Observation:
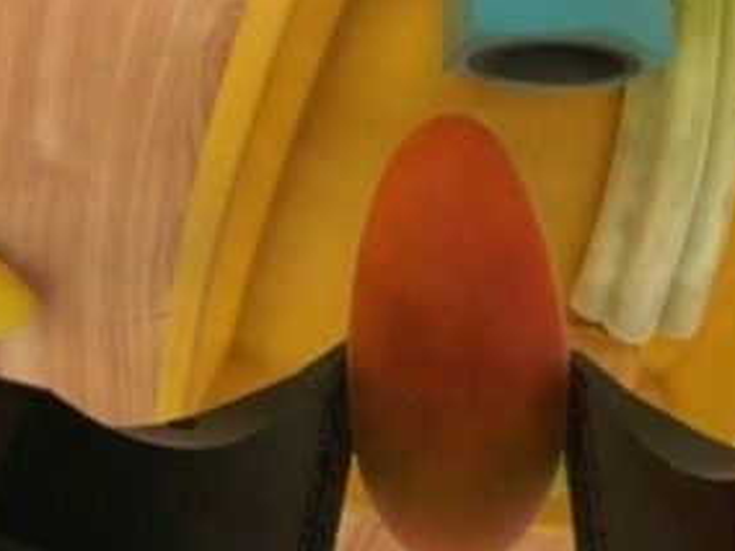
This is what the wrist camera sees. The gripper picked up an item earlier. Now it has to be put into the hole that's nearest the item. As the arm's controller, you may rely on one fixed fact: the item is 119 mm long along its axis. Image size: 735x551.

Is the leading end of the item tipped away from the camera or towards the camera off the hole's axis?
towards

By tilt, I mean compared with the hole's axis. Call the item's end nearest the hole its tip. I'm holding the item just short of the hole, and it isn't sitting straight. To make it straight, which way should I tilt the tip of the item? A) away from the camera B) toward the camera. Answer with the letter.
A

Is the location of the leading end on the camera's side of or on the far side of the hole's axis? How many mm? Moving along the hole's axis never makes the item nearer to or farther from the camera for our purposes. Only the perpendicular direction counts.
Unclear from this view: probably between 8.0 mm to the camera's side and 1.0 mm to the far side. A closer look or another angle would help.

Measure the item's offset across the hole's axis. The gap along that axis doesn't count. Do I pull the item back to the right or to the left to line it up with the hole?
right

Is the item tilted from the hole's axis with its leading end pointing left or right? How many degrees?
0°

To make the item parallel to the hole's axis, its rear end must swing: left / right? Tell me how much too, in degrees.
0°
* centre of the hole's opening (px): (555, 65)
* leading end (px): (451, 113)
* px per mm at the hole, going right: 4.0
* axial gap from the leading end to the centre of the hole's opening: 13.2 mm
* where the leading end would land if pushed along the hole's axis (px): (451, 60)
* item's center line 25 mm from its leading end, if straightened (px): (450, 218)
